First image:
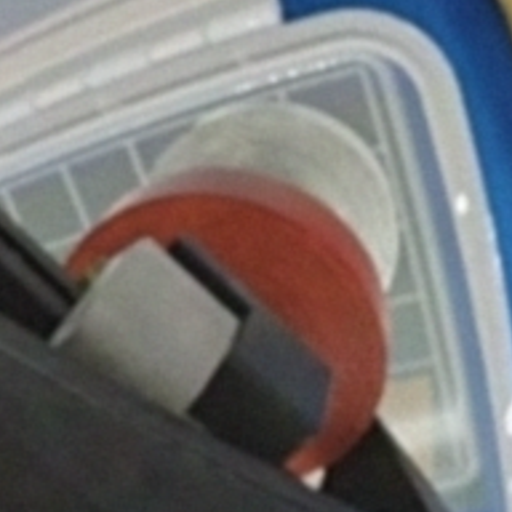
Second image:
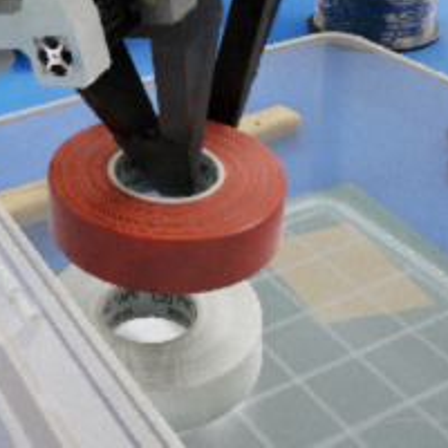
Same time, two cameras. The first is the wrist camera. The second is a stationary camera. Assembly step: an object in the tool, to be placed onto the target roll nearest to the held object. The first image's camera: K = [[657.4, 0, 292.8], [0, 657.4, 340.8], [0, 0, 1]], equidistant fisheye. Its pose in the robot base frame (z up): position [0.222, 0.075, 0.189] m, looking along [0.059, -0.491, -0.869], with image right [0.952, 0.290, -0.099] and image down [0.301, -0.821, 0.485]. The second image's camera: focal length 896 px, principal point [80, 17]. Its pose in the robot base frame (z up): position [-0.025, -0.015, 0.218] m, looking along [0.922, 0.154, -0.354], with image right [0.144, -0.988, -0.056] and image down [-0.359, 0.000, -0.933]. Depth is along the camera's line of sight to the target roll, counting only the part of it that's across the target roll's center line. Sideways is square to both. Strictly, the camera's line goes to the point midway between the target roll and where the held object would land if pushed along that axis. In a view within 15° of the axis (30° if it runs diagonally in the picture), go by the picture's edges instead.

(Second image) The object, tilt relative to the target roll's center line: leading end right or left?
left
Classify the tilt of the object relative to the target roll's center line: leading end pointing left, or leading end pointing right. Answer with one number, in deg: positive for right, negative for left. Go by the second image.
-2.9
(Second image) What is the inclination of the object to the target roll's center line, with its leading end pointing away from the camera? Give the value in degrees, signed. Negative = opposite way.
+1.0
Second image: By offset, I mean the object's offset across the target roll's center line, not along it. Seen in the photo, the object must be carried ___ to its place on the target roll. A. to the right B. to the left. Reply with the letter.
B
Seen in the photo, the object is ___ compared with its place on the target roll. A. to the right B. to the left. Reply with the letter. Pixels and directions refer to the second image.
A
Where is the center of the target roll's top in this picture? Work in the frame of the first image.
[262, 243]
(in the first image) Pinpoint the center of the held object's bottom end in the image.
[228, 319]
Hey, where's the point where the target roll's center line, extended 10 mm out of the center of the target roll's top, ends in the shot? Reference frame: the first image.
[256, 256]
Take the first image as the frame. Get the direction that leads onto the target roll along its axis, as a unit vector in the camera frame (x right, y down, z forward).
[0.10, -0.48, 0.87]
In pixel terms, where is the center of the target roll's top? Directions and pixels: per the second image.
[149, 308]
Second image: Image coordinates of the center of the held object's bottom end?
[164, 219]
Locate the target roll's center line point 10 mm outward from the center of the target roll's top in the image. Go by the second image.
[148, 283]
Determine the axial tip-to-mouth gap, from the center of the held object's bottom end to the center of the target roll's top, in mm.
35
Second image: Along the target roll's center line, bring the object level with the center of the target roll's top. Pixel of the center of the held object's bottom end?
[167, 312]
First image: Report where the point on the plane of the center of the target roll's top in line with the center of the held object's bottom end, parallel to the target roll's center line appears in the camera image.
[252, 260]
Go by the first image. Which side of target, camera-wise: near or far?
Far.
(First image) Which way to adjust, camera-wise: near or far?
Near.
